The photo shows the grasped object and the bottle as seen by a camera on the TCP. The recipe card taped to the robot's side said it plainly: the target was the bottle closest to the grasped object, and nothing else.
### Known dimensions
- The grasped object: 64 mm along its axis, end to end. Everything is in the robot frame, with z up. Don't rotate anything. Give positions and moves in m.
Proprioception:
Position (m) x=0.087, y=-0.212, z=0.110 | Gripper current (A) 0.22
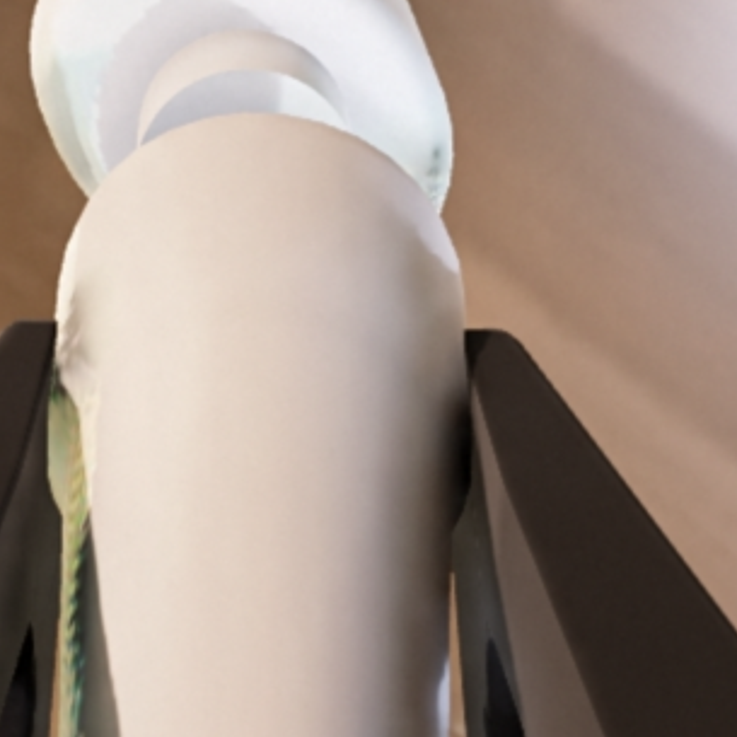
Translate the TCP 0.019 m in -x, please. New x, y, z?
x=0.068, y=-0.212, z=0.110
